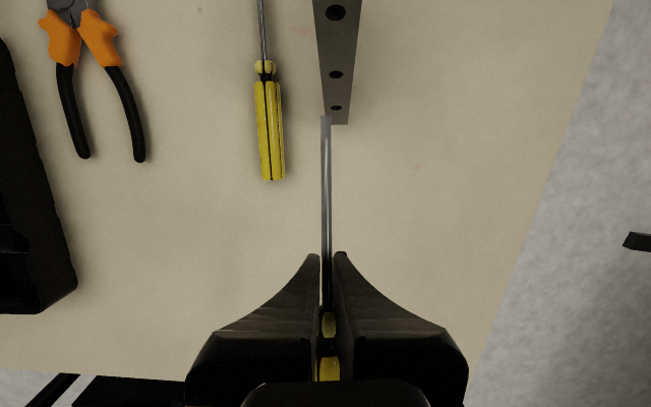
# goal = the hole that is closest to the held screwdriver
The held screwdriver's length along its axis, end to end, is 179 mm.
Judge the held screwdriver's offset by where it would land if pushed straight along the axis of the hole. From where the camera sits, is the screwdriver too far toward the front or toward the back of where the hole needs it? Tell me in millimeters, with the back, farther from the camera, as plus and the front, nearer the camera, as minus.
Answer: +5.1 mm
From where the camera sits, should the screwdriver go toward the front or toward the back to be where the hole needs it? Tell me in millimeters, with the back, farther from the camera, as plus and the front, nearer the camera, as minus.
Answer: -5.1 mm
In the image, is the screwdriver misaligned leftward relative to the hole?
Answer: Yes
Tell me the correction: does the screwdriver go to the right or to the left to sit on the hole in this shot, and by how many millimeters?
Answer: To the right, 5.1 millimeters
